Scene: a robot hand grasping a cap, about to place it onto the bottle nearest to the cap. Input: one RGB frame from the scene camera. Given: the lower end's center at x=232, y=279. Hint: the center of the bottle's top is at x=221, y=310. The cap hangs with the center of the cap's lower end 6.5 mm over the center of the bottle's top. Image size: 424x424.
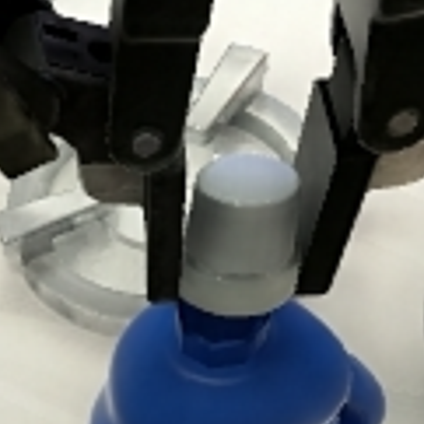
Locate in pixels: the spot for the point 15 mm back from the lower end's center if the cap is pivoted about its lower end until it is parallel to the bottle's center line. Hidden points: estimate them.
x=237, y=232
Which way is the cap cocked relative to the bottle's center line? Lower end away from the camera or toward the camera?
toward
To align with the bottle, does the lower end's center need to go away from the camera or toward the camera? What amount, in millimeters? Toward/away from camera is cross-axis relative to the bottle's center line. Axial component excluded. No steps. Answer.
3 mm toward
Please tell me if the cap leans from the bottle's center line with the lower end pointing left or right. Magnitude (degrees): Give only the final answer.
2.3° left
